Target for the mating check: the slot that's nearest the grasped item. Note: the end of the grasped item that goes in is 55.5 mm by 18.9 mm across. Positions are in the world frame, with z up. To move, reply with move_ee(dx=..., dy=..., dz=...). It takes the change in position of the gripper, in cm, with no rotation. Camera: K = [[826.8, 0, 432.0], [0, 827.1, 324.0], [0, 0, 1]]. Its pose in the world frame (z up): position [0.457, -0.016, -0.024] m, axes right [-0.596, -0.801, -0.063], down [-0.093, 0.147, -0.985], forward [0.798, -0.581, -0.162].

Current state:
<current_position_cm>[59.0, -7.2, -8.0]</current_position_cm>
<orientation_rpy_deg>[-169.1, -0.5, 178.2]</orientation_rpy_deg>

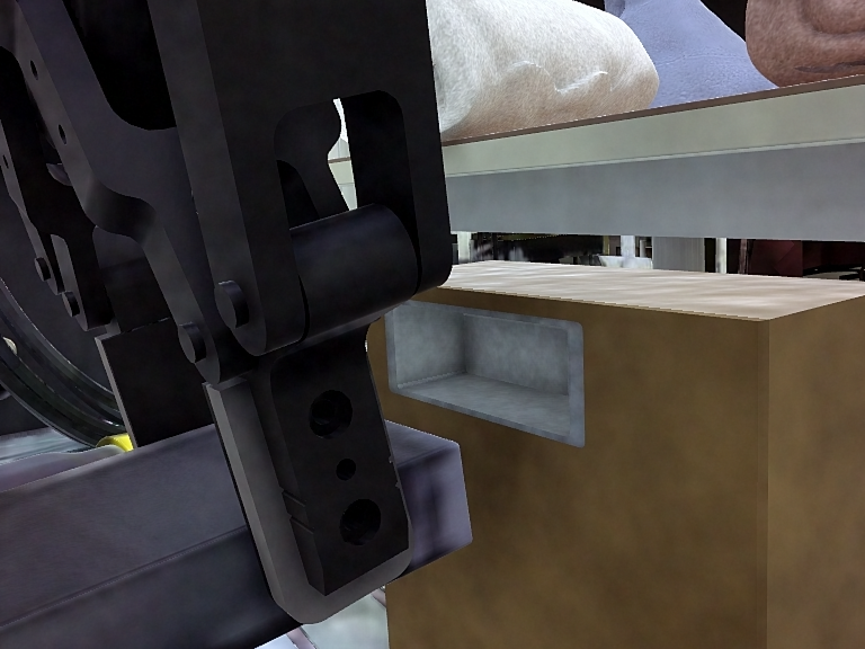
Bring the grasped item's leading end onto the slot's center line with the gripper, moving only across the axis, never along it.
move_ee(dx=0.1, dy=0.0, dz=1.5)

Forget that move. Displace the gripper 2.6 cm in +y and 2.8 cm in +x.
move_ee(dx=2.8, dy=2.6, dz=0.0)

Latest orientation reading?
[-169.1, -0.5, 178.2]
